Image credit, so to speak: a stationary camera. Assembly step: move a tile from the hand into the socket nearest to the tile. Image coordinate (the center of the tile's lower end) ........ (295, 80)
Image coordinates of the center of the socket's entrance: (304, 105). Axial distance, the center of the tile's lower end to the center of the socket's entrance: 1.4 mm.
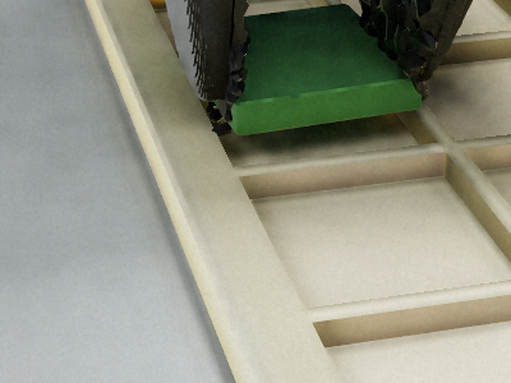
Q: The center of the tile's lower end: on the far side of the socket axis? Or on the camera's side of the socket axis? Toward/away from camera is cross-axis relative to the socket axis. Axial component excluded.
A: far side

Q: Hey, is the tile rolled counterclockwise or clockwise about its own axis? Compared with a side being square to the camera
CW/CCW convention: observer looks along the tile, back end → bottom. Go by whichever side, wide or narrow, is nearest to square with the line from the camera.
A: counterclockwise

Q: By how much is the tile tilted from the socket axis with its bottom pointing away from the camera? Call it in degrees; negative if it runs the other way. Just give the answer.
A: 0

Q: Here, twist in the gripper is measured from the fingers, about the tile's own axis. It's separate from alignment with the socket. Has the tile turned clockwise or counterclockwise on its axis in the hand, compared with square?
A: counterclockwise

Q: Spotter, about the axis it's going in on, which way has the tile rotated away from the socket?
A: Counterclockwise

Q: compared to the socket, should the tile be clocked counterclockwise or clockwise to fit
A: clockwise

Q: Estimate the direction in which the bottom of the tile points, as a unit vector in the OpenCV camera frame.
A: [0.02, 0.93, 0.37]

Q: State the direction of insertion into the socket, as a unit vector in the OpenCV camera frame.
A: [0.01, 0.93, 0.38]

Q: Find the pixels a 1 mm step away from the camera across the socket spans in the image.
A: 3.5

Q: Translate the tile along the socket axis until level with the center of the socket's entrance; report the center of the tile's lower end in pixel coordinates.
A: (295, 89)
